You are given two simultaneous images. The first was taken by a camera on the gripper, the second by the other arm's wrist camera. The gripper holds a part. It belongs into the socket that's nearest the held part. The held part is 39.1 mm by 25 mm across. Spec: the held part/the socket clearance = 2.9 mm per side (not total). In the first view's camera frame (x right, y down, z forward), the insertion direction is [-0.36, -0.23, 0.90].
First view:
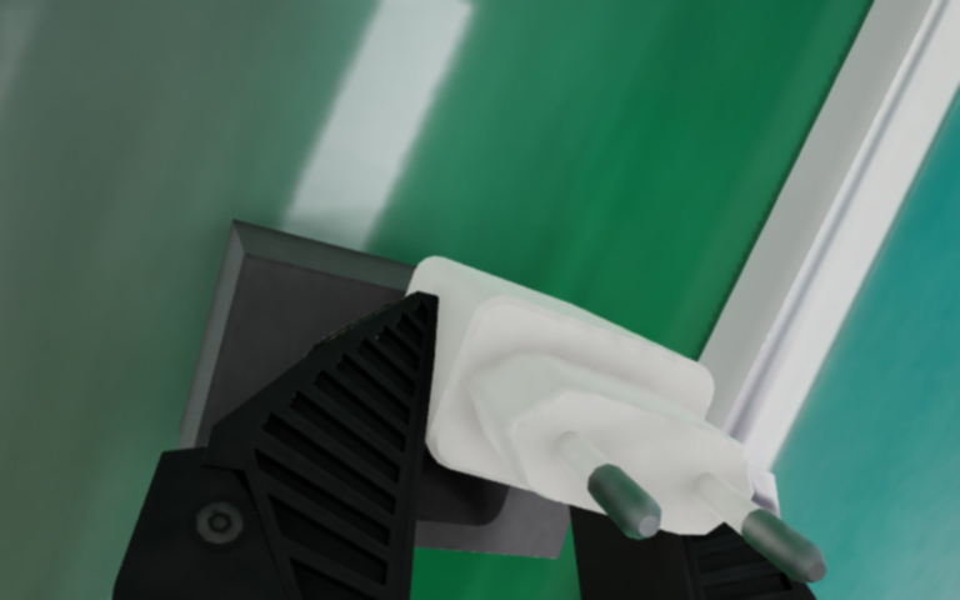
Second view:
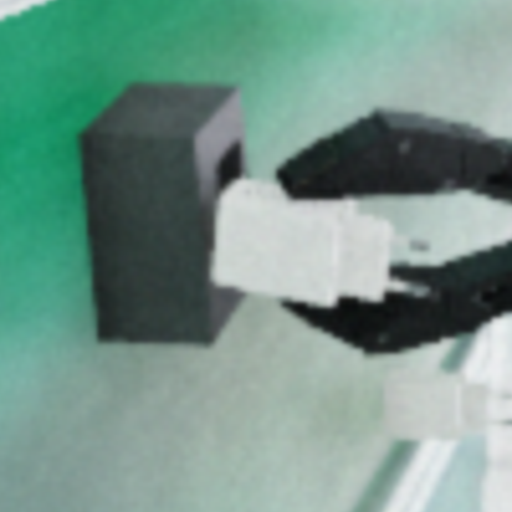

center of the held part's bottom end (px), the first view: [487, 336]
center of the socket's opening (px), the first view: [429, 457]
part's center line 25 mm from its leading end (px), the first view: [522, 366]
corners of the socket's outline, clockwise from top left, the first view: [352, 376], [534, 409], [496, 527], [313, 510]
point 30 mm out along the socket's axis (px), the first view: [476, 526]
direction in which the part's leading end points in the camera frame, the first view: [-0.24, -0.16, 0.96]
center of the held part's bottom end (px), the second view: [225, 229]
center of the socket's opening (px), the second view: [232, 198]
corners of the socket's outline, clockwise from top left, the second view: [239, 135], [247, 230], [224, 263], [215, 164]
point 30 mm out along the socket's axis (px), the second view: [297, 200]
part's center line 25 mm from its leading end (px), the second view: [281, 240]
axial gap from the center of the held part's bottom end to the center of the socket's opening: 8.2 mm
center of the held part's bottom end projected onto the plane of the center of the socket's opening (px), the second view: [206, 229]
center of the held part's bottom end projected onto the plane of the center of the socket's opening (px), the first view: [473, 325]
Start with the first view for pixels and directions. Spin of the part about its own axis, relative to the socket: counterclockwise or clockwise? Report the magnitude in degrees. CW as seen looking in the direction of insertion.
4.4° clockwise
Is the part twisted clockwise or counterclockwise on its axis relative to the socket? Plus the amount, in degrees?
4.4° clockwise
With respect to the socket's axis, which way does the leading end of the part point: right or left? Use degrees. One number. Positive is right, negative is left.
+7.3
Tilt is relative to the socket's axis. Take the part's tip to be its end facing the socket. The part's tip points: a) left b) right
b
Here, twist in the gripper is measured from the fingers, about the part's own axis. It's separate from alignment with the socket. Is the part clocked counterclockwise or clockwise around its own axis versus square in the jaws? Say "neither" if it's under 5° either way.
neither
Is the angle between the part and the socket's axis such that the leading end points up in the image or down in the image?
down
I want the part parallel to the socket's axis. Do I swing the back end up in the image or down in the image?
down
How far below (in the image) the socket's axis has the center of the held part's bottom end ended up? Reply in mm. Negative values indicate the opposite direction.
-29.9
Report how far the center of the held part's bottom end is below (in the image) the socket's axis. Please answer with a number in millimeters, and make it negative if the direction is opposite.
-29.9
